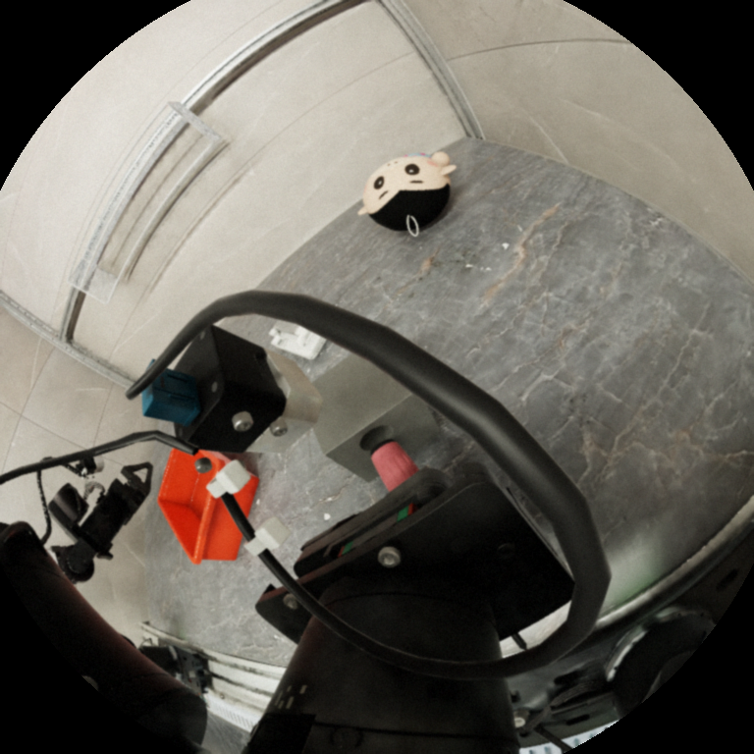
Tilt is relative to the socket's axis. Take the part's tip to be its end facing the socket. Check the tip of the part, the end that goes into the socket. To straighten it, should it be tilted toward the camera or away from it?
Away from it

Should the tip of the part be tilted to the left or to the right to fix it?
The tip should be tilted to the right.

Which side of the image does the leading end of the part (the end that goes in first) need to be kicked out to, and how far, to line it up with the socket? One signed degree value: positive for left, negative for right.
-2°

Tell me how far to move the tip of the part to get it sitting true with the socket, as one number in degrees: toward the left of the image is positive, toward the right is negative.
-2°
